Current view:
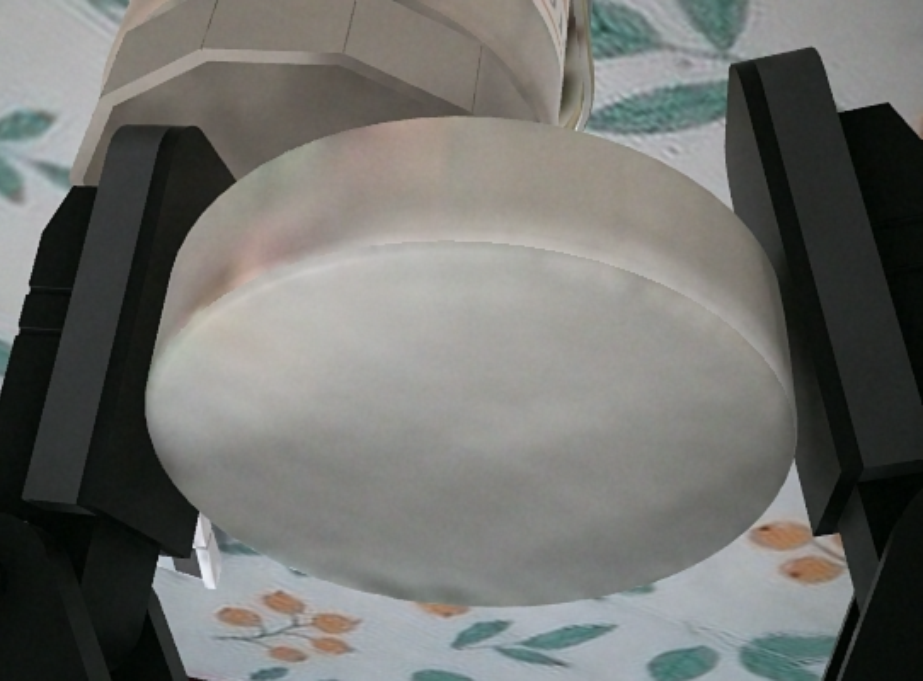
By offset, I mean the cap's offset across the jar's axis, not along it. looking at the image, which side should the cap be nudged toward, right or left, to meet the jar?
left
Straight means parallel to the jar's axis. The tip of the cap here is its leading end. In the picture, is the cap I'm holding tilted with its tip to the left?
Yes
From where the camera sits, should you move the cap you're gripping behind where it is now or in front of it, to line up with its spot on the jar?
Behind
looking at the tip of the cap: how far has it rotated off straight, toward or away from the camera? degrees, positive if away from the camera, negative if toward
+3.1°
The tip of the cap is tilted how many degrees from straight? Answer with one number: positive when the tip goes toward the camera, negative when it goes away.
-3.1°
